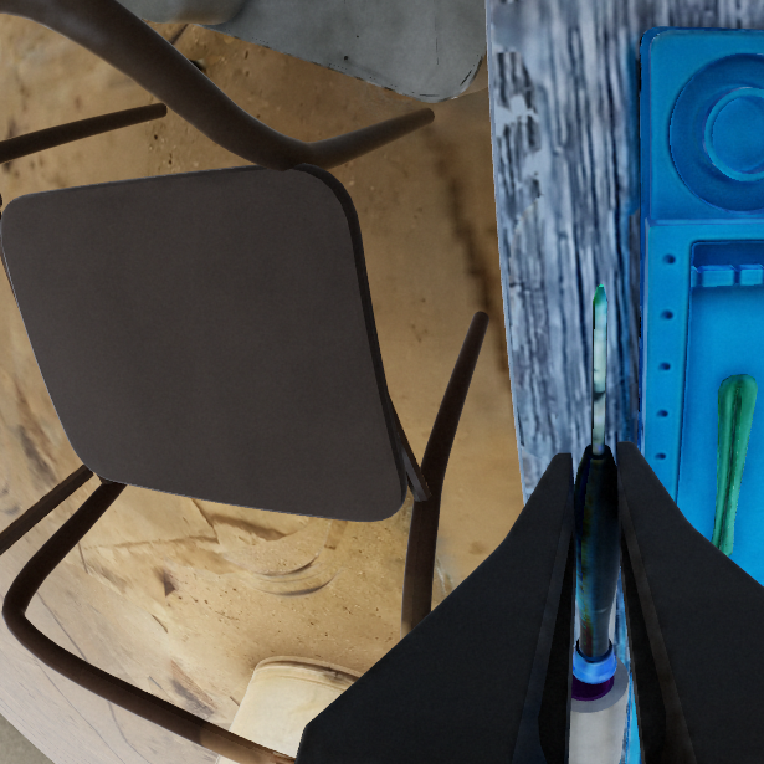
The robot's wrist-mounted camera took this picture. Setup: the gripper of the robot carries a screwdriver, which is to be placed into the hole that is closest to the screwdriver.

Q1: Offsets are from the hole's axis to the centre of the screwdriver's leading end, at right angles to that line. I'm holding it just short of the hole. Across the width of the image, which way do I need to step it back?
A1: To the left.
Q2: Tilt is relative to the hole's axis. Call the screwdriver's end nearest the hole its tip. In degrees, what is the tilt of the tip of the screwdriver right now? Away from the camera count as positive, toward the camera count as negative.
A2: +5°
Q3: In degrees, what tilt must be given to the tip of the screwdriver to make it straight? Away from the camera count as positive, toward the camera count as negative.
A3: -5°
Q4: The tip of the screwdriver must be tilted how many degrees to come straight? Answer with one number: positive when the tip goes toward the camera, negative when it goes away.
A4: +5°
